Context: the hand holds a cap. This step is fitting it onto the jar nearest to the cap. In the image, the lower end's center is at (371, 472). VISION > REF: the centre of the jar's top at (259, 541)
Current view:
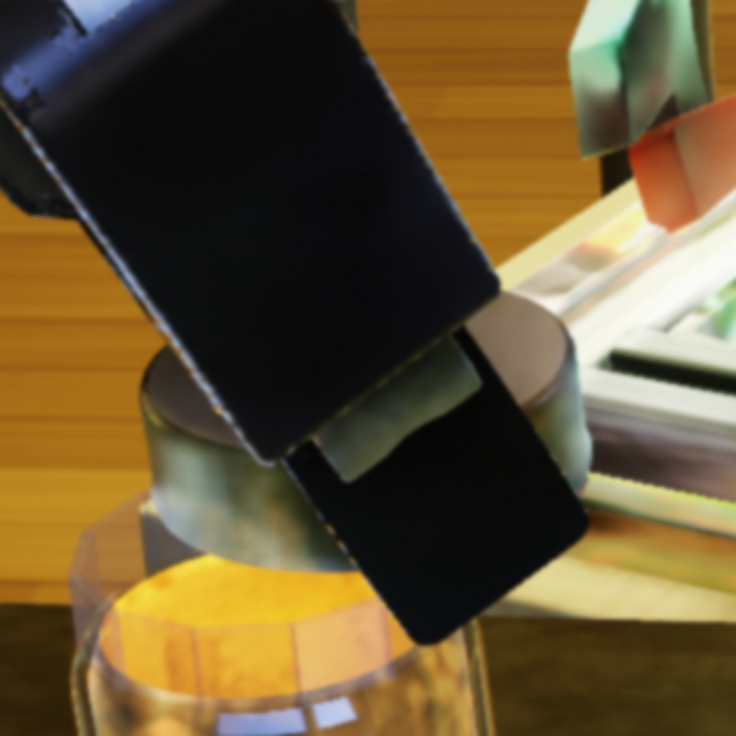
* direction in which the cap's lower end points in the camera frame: [0.09, 0.92, 0.38]
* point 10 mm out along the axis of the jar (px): (250, 453)
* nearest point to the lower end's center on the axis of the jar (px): (256, 507)
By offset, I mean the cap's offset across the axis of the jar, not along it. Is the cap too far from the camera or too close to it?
Too far from the camera, by 5.8 mm.
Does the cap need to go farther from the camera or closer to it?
Closer to the camera, by 5.8 mm.
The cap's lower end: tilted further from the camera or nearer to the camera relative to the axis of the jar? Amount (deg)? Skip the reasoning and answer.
1° further
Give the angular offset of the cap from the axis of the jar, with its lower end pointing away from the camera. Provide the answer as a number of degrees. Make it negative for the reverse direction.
1
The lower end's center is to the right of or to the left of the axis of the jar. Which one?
right
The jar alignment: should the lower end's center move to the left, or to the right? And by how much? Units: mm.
12.2 mm left
